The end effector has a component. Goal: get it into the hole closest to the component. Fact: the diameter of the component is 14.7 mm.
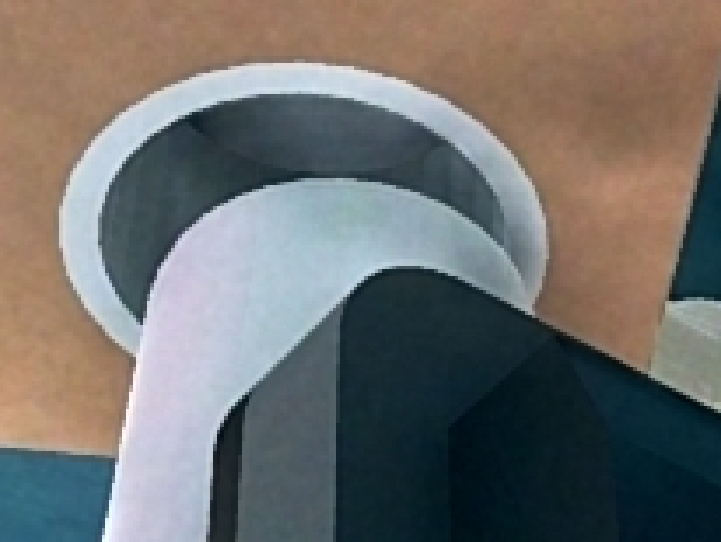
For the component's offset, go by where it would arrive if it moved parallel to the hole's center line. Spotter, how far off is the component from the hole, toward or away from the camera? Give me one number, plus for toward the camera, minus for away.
-2.2 mm
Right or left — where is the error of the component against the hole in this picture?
Right
